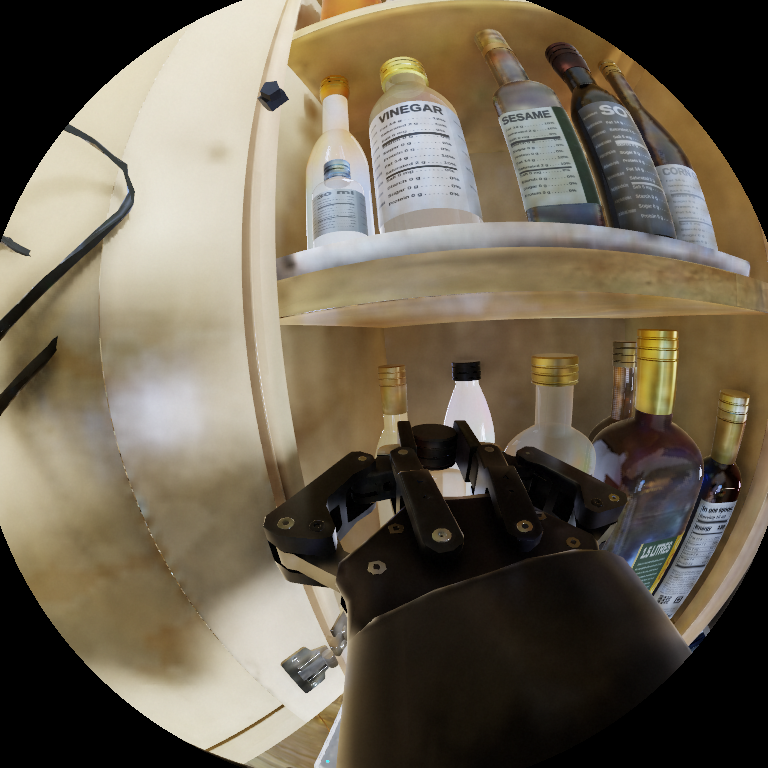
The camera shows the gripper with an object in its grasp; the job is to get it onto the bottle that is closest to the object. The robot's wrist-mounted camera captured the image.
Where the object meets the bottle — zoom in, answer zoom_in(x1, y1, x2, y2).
zoom_in(370, 400, 500, 530)
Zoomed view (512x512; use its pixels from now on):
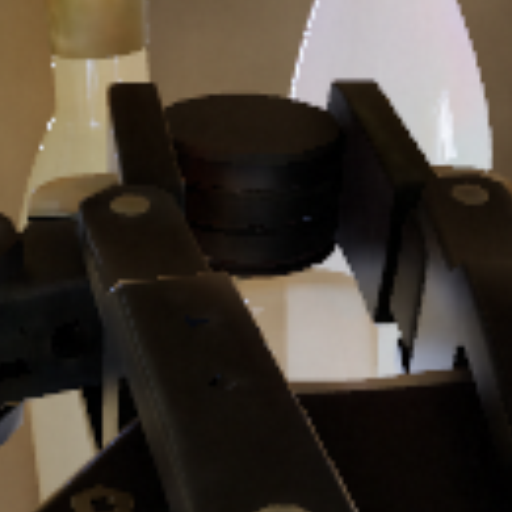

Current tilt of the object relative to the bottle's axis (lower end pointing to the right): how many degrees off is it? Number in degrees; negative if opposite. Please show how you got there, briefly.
Lower end at (242, 235)
10 mm back along its center line: (246, 176)
If it were straight, that would be at (240, 176)
The difference has a component of 5.9 px to the right
At about 6.55 px/mm, that's 5.9 / 6.55 = 0.9 mm
Its top leans asin(0.9 / 10) = 5° that way, so its lower end points to the left
Final answer: -5

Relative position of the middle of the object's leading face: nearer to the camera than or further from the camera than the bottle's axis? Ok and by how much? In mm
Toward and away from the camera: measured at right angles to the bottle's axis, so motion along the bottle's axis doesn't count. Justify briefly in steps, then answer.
Lower end at (242, 235), bottle at (300, 303)
Gap along the axis ≈ 12.3 mm
Pushed straight on, it lands at (244, 304)
Its miss has a component of 0.7 px further from the camera
Scale that way ≈ 2.97 px/mm
Offset = 0.7 / 2.97 = 0.2 mm
Final answer: Further, 0.2 mm

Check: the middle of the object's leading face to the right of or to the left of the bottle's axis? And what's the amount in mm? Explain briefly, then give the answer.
Lower end at (242, 235), bottle at (300, 303)
Gap along the axis ≈ 12.3 mm
Pushed straight on, it lands at (244, 304)
Its miss has a component of 56.4 px to the left
Scale that way ≈ 6.28 px/mm
Offset = 56.4 / 6.28 = 9.0 mm
Final answer: Left, 9.0 mm
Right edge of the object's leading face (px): (337, 239)
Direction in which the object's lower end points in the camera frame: [0.00, 0.98, 0.18]
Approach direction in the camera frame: [0.09, 0.98, 0.16]
